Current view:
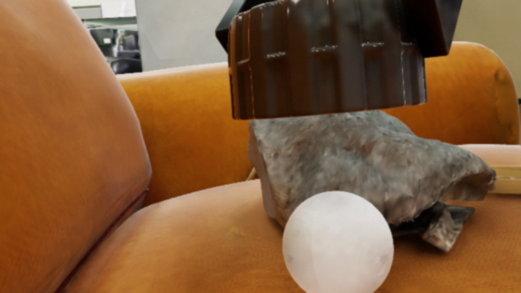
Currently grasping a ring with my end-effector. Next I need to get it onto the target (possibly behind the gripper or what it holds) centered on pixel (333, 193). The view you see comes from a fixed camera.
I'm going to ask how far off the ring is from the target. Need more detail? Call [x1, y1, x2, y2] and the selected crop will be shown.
[200, 0, 480, 280]
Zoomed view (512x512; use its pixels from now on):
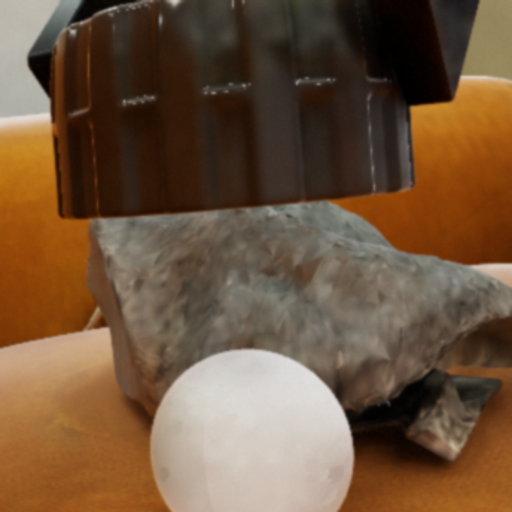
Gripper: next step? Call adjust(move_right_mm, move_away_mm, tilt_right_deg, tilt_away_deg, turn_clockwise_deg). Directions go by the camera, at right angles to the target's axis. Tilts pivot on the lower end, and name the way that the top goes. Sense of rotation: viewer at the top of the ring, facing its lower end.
adjust(0.4, 2.6, 0, -1, 0)
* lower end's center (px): (230, 205)
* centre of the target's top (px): (243, 353)
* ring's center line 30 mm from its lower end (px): (218, 34)
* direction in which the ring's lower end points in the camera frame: [0.09, 0.99, 0.09]
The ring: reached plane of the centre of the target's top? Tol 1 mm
no
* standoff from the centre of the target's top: 27.7 mm
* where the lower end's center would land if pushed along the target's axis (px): (241, 356)
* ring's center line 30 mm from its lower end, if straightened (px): (219, 34)
